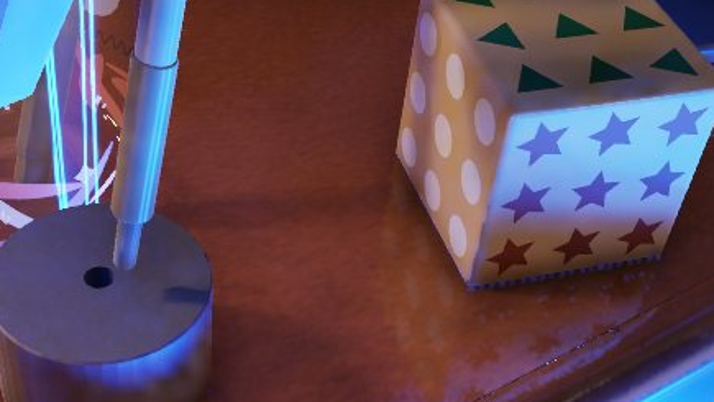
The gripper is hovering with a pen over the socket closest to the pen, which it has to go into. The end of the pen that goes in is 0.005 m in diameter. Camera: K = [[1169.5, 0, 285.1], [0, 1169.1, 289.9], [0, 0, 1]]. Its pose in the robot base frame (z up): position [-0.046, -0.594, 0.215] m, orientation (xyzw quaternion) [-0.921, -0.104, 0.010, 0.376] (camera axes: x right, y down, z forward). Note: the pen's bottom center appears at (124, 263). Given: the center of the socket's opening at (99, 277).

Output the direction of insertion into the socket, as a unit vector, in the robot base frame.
[0.00, 0.00, -1.00]
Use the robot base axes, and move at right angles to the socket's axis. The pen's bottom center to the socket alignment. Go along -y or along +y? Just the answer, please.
+y
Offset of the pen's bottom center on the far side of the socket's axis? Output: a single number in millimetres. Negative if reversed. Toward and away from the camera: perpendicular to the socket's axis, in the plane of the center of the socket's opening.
-3.5
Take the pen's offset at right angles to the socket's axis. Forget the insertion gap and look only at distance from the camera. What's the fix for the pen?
Move it away from the camera.
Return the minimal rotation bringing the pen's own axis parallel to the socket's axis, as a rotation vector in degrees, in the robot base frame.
[6, -7, 0]
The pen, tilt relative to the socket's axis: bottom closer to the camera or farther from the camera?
closer
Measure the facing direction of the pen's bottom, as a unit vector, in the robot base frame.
[-0.12, -0.10, -0.99]
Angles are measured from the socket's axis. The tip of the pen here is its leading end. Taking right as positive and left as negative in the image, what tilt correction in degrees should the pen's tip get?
9°
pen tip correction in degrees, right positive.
9
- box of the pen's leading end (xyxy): [112, 255, 135, 270]
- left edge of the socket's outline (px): (83, 278)
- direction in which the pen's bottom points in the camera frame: [-0.20, 0.73, 0.65]
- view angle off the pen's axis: 49°
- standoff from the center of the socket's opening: 7.3 mm
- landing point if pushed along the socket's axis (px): (125, 287)
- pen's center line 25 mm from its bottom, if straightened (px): (119, 173)
